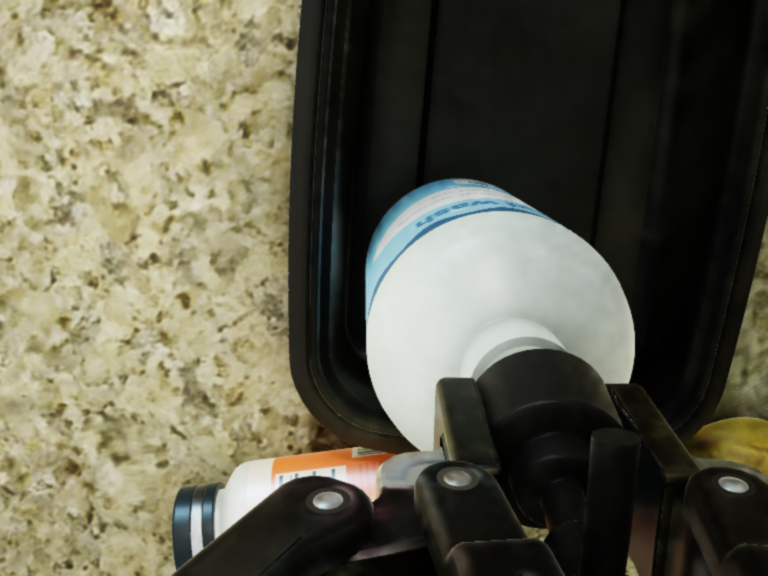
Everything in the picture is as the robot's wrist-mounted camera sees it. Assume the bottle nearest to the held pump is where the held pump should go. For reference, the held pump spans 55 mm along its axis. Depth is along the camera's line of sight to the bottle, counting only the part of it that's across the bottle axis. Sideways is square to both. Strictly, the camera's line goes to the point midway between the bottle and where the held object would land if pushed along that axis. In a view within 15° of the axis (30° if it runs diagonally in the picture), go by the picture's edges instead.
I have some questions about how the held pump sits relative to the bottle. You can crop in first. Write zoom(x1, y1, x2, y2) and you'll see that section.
zoom(380, 206, 750, 576)
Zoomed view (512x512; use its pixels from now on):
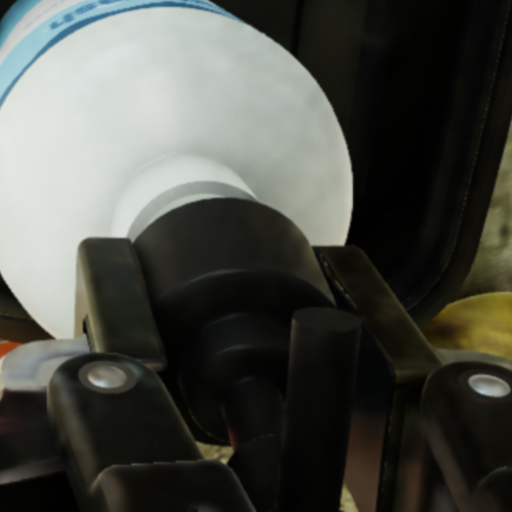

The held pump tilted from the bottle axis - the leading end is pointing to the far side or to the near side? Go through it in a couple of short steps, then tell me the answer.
Leading end at (217, 281)
30 mm back along its center line: (257, 421)
If it were straight, that would be at (268, 367)
The difference has a component of 45.8 px to the far side
At about 7.94 px/mm, that's 45.8 / 7.94 = 5.8 mm
Its back end leans asin(5.8 / 30) = 11° that way, so its leading end points to the near side
=> Near side

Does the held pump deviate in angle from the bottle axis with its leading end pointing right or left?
Right

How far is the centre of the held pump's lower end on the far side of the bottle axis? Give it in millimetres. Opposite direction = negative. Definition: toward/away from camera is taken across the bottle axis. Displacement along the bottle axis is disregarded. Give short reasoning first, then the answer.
Leading end at (217, 281), bottle at (202, 258)
Gap along the axis ≈ 11.4 mm
Pushed straight on, it lands at (201, 255)
Its miss has a component of 2.4 px to the near side
Scale that way ≈ 6.34 px/mm
Offset = 2.4 / 6.34 = 0.4 mm
=> -0.4
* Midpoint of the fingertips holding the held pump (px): (213, 300)
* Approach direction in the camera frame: [-0.03, -0.20, 0.98]
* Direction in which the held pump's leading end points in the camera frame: [0.00, -0.42, 0.91]
